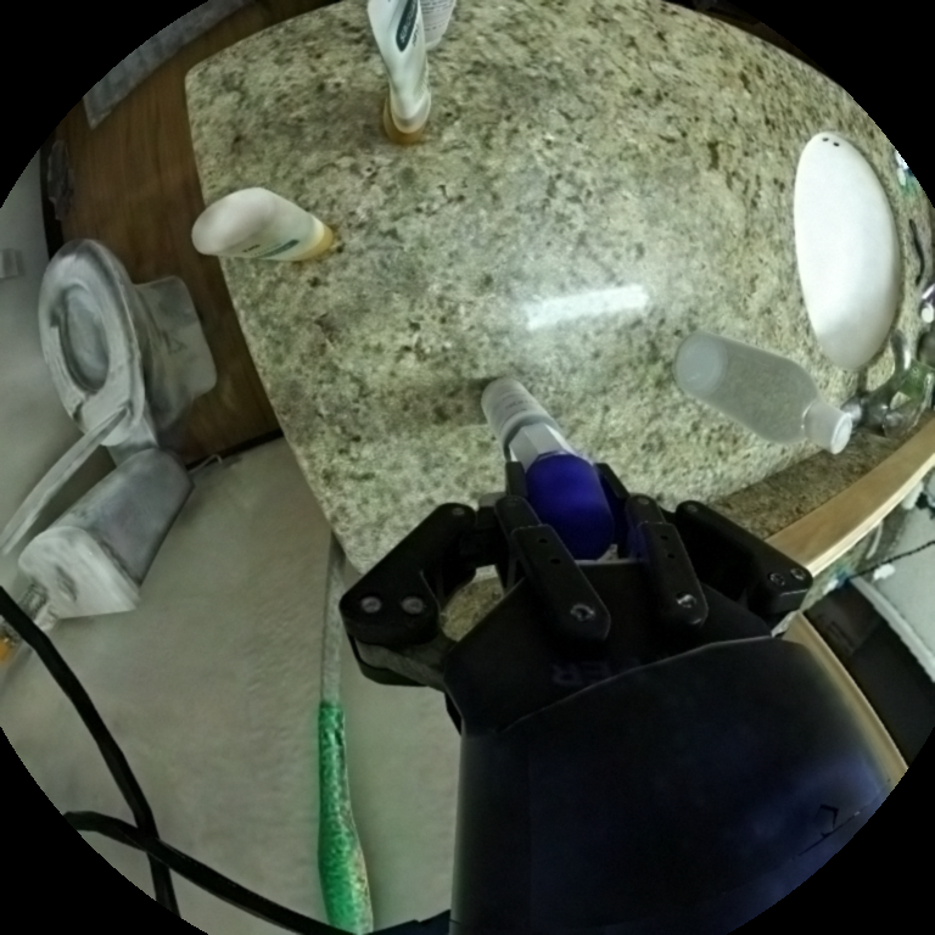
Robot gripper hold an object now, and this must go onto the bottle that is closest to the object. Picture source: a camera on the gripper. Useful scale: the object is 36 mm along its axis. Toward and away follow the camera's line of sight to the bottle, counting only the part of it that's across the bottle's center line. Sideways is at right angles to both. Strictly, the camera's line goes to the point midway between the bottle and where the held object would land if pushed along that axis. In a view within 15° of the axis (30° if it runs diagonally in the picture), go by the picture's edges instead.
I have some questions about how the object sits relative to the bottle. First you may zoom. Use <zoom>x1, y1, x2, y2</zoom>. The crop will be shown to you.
<zoom>480, 410, 660, 590</zoom>
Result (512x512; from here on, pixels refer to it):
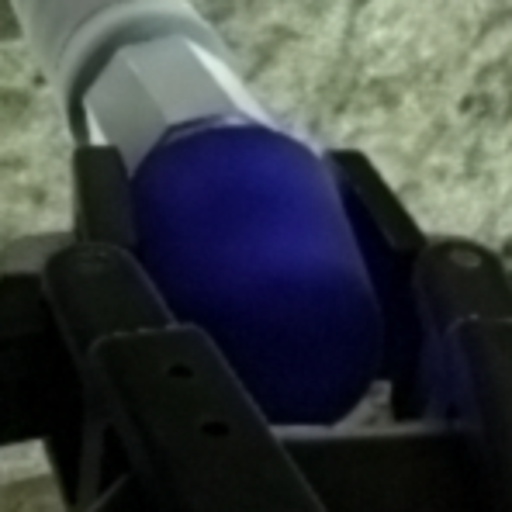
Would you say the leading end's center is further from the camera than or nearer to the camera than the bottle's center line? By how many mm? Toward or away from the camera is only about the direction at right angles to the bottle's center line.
1.9 mm nearer
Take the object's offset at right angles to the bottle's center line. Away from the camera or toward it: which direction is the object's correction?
Away from the camera.
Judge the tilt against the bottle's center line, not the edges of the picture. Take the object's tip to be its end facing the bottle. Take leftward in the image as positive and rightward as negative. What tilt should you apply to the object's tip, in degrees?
11°
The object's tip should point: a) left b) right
a
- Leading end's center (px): (226, 223)
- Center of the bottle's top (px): (211, 190)
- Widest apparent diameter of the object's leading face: 228 px
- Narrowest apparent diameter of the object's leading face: 179 px
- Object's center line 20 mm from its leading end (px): (246, 308)
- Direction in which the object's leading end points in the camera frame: [0.05, -0.56, 0.83]
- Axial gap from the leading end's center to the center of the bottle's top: 11.9 mm
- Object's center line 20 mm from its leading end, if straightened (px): (272, 296)
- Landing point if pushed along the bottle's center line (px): (202, 185)
